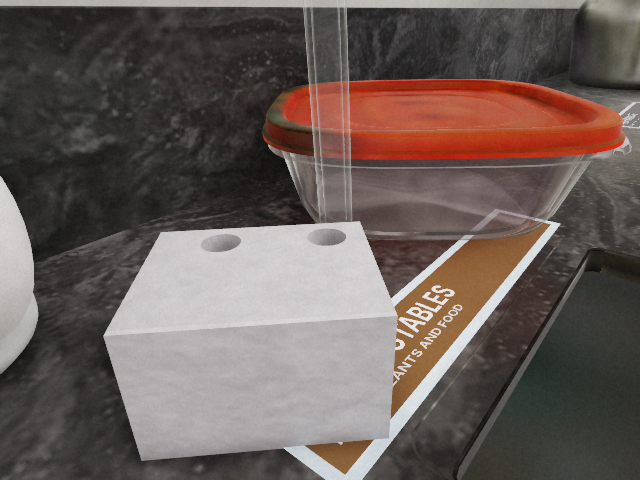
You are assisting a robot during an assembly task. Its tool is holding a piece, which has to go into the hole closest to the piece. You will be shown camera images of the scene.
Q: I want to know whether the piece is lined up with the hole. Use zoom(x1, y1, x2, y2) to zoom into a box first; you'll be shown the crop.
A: zoom(250, 100, 440, 290)
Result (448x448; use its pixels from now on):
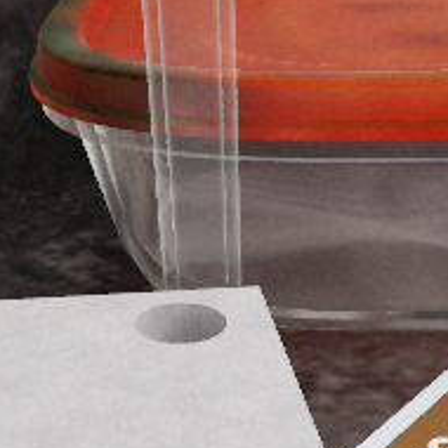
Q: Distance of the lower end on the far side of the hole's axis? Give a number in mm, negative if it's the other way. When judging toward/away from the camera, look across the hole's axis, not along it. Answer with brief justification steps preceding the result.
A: Lower end at [202, 280], hole at [180, 322]
Gap along the axis ≈ 2.9 mm
Pushed straight in, it lands at [202, 300]
Its miss has a component of 21.4 px away from the camera
Scale that way ≈ 3.5 px/mm
Offset = 21.4 / 3.5 = 6.1 mm
=> 6.1
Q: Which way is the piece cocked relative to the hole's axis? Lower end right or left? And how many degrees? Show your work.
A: Lower end at [202, 280]
20 mm back along its center line: [194, 128]
If it were straight, that would be at [201, 123]
The difference has a component of 7.0 px left
At about 8.64 px/mm, that's 7.0 / 8.64 = 0.8 mm
Its top leans asin(0.8 / 20) = 2° that way, so its lower end points right
=> Right, 2 degrees
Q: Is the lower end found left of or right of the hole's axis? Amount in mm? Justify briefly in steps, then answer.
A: Lower end at [202, 280], hole at [180, 322]
Gap along the axis ≈ 2.9 mm
Pushed straight in, it lands at [202, 300]
Its miss has a component of 22.3 px right
Scale that way ≈ 8.07 px/mm
Offset = 22.3 / 8.07 = 2.8 mm
=> Right, 2.8 mm
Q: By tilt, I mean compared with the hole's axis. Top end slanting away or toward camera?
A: toward
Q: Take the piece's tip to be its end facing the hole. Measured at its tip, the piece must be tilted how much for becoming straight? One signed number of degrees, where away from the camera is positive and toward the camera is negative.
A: -5°
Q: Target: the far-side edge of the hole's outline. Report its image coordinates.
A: [180, 302]
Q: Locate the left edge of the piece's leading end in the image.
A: [163, 282]
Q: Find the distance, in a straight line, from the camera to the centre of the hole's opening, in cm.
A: 12.6 cm
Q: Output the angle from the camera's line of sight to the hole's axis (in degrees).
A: 64 degrees
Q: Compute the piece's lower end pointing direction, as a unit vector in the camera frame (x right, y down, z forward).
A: [0.06, 0.85, 0.53]
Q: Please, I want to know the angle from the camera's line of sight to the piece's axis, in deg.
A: 61 degrees
